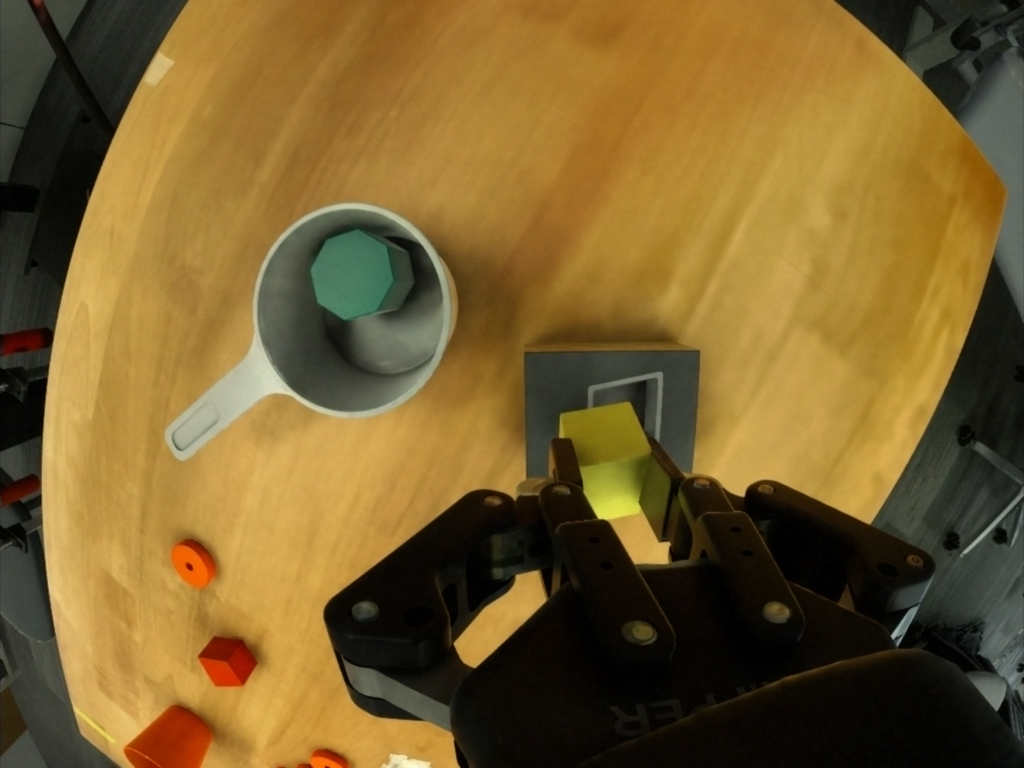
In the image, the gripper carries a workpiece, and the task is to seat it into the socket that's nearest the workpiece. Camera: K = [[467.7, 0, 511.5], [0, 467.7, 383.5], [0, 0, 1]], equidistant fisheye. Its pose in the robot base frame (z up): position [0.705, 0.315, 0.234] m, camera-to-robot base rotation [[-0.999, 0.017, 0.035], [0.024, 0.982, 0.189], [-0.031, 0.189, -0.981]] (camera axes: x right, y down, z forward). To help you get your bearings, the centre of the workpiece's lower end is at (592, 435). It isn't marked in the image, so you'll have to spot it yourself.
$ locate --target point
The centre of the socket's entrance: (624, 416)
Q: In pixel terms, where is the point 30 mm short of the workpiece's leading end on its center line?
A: (604, 486)
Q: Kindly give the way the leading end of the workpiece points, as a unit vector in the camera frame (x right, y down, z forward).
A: [0.00, -0.51, 0.86]
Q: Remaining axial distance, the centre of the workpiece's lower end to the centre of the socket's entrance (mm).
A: 20 mm
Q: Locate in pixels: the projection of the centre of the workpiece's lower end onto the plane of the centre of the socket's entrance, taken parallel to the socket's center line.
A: (586, 422)
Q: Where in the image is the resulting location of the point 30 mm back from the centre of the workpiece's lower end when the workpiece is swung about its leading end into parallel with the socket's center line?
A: (604, 461)
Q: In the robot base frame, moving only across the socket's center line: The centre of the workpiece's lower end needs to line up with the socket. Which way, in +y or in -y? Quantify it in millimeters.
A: -y, 2 mm
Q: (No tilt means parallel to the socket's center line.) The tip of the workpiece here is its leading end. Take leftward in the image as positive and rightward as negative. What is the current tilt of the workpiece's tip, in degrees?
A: 2°
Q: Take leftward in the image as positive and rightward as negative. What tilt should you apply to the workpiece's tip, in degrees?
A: -2°
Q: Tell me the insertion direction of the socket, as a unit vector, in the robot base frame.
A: [0.00, 0.00, -1.00]
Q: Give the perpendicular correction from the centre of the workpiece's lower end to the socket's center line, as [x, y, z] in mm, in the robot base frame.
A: [-17.3, -2.1, 0.0]
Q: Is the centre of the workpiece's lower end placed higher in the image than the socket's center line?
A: No
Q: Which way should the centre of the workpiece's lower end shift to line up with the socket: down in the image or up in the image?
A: Up
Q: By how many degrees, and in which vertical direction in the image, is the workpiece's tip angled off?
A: 20° up
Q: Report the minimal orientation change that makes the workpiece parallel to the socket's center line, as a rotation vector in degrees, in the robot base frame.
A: [20, 1, 0]
